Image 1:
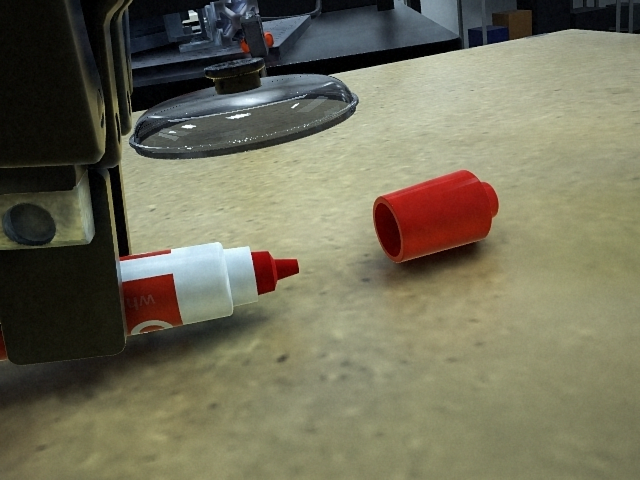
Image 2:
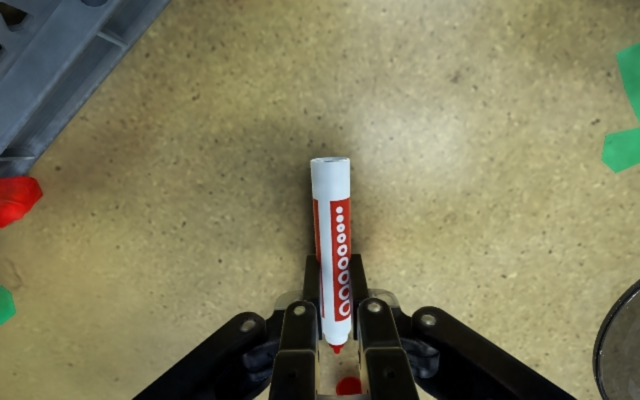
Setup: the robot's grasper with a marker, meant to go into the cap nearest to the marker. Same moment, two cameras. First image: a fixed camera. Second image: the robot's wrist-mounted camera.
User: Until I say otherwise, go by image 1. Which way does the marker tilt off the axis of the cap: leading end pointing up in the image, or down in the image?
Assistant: Down

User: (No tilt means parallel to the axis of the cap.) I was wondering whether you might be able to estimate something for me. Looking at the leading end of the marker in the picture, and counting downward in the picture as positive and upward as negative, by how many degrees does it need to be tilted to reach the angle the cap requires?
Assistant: -7.0°

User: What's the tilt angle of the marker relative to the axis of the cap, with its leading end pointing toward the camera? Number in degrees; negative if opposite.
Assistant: 5.7

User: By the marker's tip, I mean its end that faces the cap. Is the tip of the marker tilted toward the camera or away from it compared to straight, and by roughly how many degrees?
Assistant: Toward the camera, 5.7°

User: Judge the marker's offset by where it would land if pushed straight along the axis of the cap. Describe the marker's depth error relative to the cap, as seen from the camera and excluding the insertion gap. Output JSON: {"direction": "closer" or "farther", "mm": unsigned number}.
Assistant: {"direction": "closer", "mm": 2.5}

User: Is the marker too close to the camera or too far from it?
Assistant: Too close

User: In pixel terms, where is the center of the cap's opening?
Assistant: (387, 230)

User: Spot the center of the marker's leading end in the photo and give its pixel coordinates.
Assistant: (297, 266)

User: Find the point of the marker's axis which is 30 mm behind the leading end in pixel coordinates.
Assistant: (161, 289)

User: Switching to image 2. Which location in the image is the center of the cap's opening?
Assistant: (349, 387)

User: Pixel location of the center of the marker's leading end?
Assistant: (337, 351)

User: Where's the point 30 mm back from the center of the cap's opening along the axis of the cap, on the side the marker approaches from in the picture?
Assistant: (340, 342)

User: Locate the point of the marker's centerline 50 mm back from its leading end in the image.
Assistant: (334, 271)

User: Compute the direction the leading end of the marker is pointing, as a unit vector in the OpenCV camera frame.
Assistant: [0.05, 0.96, 0.26]

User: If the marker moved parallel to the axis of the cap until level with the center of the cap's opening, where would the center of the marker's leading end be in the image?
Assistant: (344, 387)

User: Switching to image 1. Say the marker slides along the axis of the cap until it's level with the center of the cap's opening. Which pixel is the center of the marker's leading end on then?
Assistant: (393, 236)
